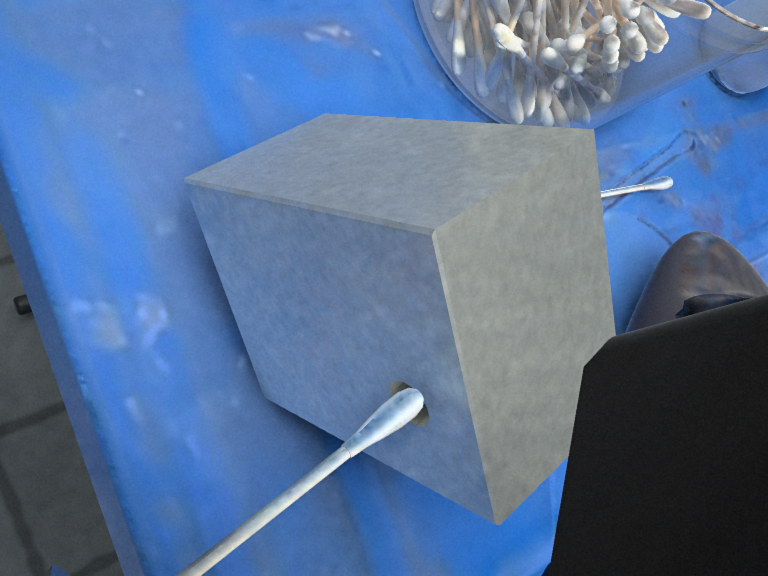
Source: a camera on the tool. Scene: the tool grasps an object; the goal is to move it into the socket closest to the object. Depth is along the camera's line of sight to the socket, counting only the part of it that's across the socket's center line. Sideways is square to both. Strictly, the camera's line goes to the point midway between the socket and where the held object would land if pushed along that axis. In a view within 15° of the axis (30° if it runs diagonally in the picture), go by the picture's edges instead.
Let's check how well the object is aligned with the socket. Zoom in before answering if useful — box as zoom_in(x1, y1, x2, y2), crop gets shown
zoom_in(270, 280, 540, 550)
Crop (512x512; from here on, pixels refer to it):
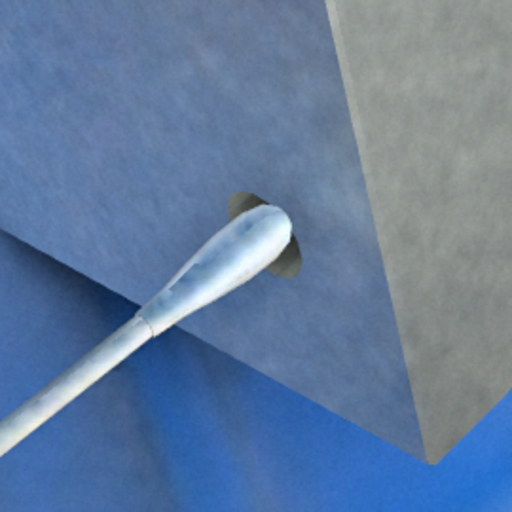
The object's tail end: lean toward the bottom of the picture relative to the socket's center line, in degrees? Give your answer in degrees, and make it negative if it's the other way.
0
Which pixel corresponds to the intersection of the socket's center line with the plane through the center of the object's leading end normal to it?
(245, 249)
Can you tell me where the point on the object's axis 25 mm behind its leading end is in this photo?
(40, 408)
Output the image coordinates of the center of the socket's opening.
(263, 235)
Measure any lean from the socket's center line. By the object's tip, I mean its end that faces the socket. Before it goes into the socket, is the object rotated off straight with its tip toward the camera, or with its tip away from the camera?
It's rotated with its tip toward the camera.
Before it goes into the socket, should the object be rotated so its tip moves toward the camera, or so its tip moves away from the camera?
It should be rotated so its tip moves away from the camera.
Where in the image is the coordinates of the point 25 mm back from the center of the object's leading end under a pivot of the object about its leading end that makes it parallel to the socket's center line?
(45, 403)
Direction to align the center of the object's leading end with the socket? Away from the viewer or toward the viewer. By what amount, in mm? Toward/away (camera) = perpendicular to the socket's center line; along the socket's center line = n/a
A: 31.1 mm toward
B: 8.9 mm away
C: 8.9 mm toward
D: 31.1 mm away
B
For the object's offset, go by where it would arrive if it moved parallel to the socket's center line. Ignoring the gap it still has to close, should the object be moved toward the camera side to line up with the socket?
No
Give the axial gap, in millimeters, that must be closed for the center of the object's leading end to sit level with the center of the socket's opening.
2.3 mm
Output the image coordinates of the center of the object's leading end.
(283, 216)
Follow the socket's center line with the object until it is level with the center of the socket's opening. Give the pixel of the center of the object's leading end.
(303, 201)
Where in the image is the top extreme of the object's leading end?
(268, 196)
